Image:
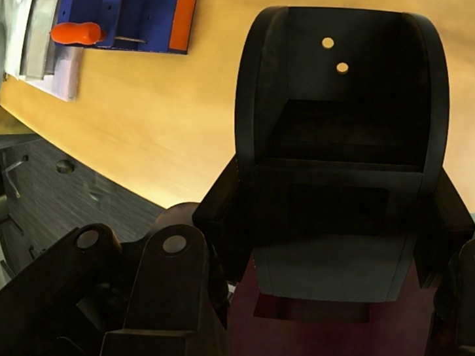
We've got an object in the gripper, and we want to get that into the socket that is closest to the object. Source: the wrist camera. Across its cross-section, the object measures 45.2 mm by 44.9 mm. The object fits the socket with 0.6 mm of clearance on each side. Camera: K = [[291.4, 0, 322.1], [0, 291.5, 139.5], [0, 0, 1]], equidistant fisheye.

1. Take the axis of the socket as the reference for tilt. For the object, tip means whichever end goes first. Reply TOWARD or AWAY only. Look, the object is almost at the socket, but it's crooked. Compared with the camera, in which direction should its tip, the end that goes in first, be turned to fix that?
TOWARD
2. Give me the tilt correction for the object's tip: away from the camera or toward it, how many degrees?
Toward the camera, 2°
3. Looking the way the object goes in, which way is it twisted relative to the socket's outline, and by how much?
Counterclockwise, 2°
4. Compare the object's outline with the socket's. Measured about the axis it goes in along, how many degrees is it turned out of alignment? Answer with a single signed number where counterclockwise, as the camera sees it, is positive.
+2 degrees
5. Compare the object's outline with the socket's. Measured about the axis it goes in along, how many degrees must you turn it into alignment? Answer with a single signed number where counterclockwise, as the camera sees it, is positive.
-2 degrees
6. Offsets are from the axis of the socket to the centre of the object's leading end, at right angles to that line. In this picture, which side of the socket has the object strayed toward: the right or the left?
It has strayed toward the right.
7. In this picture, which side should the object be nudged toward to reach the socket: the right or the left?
It should be nudged toward the left.
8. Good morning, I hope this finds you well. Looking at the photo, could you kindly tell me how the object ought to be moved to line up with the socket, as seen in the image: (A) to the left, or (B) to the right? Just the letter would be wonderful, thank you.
A
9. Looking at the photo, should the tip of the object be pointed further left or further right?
It should be pointed further right.
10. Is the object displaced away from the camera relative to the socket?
No
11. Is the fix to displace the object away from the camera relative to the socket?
Yes
